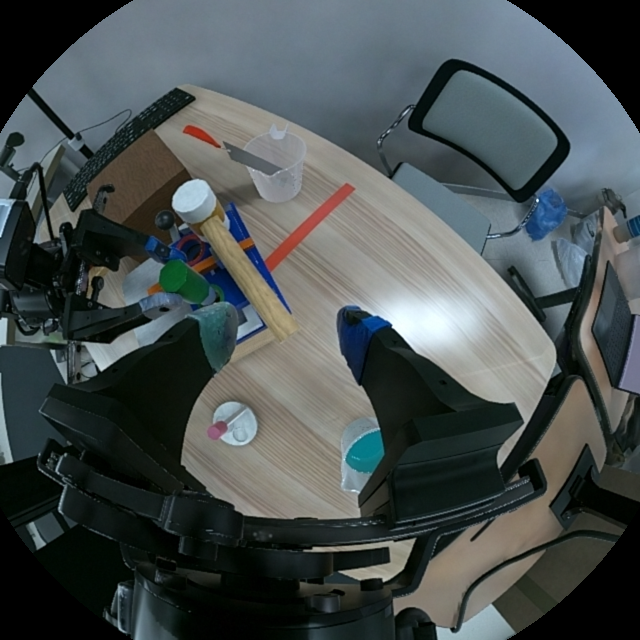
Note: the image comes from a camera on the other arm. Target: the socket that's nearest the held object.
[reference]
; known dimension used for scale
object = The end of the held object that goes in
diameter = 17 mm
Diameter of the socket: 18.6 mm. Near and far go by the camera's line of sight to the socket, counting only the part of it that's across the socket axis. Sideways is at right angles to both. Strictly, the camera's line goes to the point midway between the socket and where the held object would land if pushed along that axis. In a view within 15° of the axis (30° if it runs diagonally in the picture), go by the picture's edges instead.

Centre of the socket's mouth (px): (210, 299)
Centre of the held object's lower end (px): (208, 296)
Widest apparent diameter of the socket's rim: 22 px
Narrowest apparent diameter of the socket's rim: 19 px
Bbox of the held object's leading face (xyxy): [200, 288, 216, 305]
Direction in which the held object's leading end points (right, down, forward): [-0.02, 0.14, 0.99]
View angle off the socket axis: 26°
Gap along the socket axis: 2.5 mm
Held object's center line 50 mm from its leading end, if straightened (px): (182, 281)
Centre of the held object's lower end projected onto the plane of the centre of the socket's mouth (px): (209, 297)
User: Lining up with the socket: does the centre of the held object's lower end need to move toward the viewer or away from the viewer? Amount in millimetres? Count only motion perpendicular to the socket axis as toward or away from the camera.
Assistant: Toward, 1.4 mm
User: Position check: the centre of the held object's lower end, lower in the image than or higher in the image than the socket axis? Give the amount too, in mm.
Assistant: Higher, 0.9 mm
